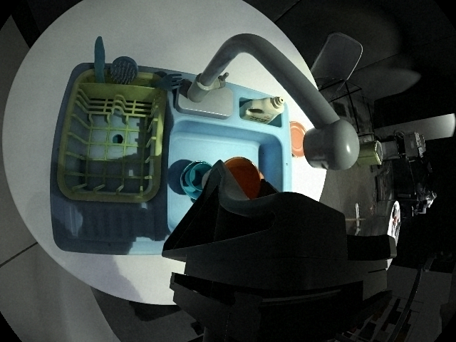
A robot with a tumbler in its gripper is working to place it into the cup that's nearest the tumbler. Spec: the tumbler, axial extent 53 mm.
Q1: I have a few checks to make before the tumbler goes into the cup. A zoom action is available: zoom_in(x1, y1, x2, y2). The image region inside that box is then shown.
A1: zoom_in(130, 120, 230, 220)
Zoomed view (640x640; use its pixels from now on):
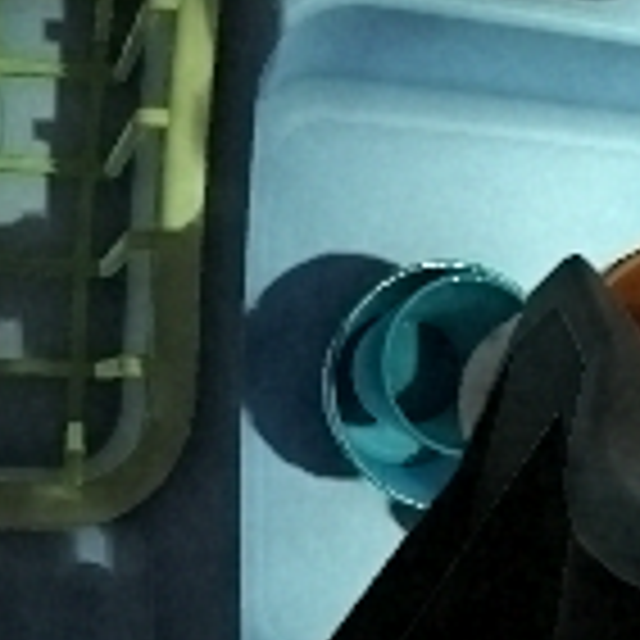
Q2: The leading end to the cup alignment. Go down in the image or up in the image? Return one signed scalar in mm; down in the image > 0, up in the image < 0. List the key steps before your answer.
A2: Leading end at (543, 404), cup at (470, 364)
Gap along the axis ≈ 67.6 mm
Pushed straight in, it lands at (425, 405)
Its miss has a component of 37.7 px down in the image
Scale that way ≈ 4.56 px/mm
Offset = 37.7 / 4.56 = 8.3 mm
So: -8.3
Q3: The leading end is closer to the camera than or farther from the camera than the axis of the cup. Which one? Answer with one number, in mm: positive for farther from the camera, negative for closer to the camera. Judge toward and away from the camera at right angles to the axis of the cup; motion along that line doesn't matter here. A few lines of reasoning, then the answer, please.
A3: Leading end at (543, 404), cup at (470, 364)
Gap along the axis ≈ 67.6 mm
Pushed straight in, it lands at (425, 405)
Its miss has a component of 47.2 px closer to the camera
Scale that way ≈ 4.32 px/mm
Offset = 47.2 / 4.32 = 10.9 mm
So: -10.9
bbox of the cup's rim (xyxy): [388, 280, 549, 450]
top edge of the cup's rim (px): (466, 278)
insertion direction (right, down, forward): [-0.44, 0.06, 0.89]
